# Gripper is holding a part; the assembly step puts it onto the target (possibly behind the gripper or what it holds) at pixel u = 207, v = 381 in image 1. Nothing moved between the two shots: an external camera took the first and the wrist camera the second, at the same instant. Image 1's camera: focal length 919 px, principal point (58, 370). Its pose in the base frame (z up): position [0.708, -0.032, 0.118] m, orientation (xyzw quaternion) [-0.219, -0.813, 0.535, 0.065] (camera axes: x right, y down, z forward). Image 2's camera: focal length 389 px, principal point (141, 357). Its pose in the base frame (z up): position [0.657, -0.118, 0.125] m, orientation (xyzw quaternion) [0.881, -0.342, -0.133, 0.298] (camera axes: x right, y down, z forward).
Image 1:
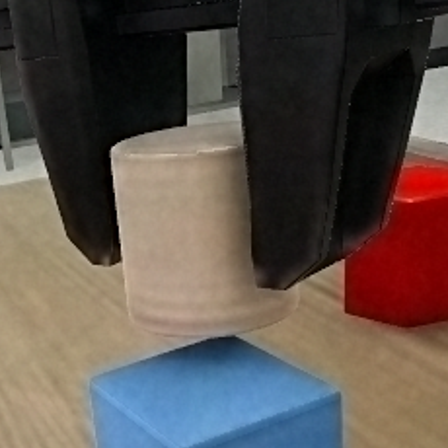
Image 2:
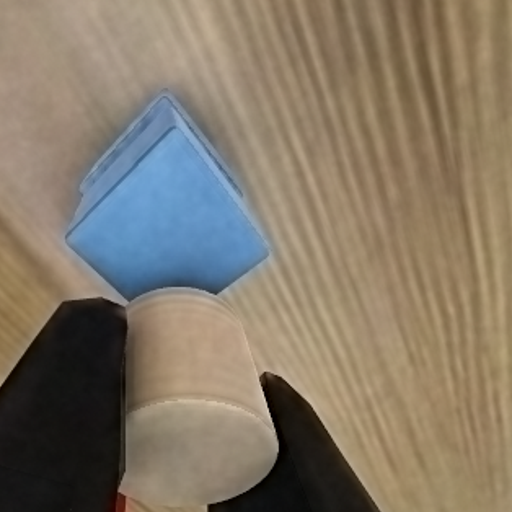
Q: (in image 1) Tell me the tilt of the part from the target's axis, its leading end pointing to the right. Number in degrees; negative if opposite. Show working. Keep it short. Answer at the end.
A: Leading end at (212, 309)
20 mm back along its center line: (203, 194)
If it were straight, that would be at (205, 195)
The difference has a component of 1.7 px to the left
At about 6.22 px/mm, that's 1.7 / 6.22 = 0.3 mm
Its rear end leans asin(0.3 / 20) = 1° that way, so its leading end points to the right
Answer: 1
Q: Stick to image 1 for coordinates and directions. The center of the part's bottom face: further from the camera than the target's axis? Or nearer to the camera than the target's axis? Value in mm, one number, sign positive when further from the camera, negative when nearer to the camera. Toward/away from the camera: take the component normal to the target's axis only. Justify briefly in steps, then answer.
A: Image 1: leading end at (212, 309), target at (207, 381)
Image 2: leading end at (174, 344), target at (168, 248)
Let g be the gap along the axis, d the offset away from image 1's camera, and s the offset to the right in image 1
s ≈ 1.6 mm
In image 1 it looks 12.2 mm out along the axis: 0.9 g + 0.44 d = 12.2
In image 2 it looks 19.7 mm out along the axis: 0.38 g + 0.92 d + 0.08 s = 19.7
Solving: g = 4.0 mm, d = 19.6 mm
Answer: 19.6
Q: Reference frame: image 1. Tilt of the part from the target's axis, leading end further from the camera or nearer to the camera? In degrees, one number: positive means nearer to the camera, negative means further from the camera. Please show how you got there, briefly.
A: If it were straight, the part would be seen about 68° from end-on
It's seen about 71° from end-on
Its rear end leans 71 - 68 = 3° further from the camera, so its leading end points nearer to the camera
Answer: 3
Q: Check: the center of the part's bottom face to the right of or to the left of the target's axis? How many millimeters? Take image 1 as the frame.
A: 1.6 mm right
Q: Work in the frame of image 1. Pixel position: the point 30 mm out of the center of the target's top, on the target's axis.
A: (194, 191)
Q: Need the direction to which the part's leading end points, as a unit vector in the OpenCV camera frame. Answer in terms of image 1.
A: [0.14, 0.92, 0.37]
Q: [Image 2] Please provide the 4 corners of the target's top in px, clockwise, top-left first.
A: (175, 123), (275, 255), (162, 337), (59, 241)
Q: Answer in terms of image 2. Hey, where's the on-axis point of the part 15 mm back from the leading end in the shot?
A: (179, 395)
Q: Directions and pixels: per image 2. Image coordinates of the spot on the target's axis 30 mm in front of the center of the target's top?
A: (173, 340)
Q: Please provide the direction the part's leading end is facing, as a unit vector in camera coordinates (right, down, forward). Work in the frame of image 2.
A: [0.01, -0.66, 0.76]
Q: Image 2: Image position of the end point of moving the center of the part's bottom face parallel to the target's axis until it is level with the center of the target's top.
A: (173, 333)
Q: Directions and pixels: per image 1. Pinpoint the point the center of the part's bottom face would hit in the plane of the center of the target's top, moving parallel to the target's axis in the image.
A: (214, 330)
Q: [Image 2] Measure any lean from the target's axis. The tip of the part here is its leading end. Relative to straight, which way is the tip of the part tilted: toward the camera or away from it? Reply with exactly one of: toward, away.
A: toward
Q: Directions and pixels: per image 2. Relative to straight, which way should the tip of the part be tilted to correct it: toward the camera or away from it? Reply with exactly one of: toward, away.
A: away
